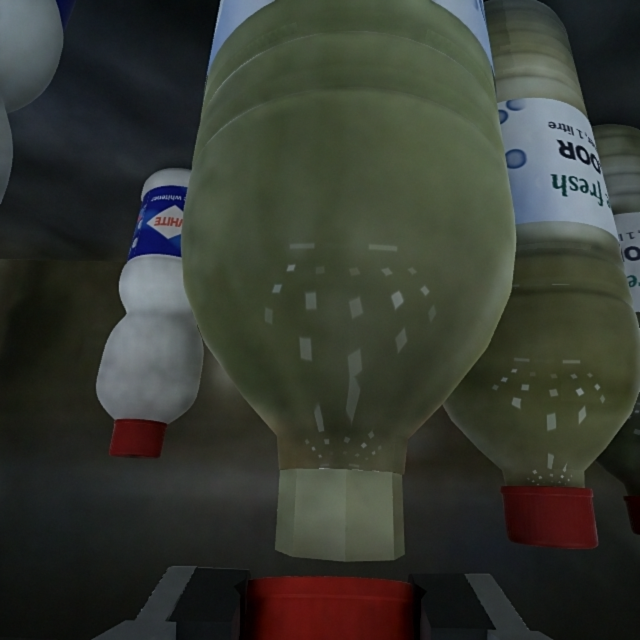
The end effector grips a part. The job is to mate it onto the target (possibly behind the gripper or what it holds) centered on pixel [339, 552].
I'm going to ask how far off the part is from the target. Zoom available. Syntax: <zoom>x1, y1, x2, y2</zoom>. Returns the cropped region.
<zoom>230, 370, 500, 640</zoom>
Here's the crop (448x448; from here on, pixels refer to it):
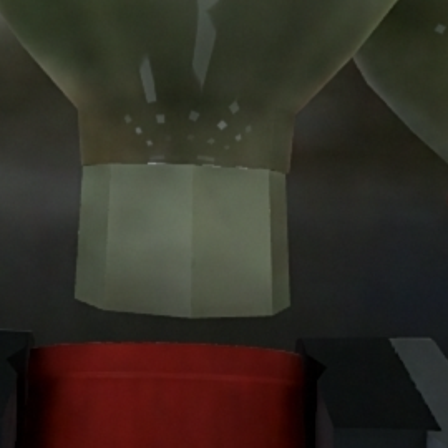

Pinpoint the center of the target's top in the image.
[181, 302]

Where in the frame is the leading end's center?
[164, 354]

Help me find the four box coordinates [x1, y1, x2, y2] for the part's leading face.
[26, 341, 303, 364]

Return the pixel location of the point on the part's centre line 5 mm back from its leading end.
[164, 408]

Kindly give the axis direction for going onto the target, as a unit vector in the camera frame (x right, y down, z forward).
[0.04, -0.93, 0.37]

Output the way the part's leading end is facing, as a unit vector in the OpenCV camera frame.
[0.02, -0.82, 0.58]

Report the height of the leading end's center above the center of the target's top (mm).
5 mm

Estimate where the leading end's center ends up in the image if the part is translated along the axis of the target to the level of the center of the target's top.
[165, 304]

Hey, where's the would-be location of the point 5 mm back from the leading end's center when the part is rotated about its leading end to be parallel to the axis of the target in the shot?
[163, 407]

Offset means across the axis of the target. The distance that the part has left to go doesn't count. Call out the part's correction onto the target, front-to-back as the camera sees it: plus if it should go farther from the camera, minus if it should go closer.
+2 mm

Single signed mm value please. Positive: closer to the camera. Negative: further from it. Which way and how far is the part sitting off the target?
2

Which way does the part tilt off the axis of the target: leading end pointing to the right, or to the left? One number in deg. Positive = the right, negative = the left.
-1

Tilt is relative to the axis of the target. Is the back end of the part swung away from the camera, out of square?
No

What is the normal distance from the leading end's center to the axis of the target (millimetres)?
3 mm
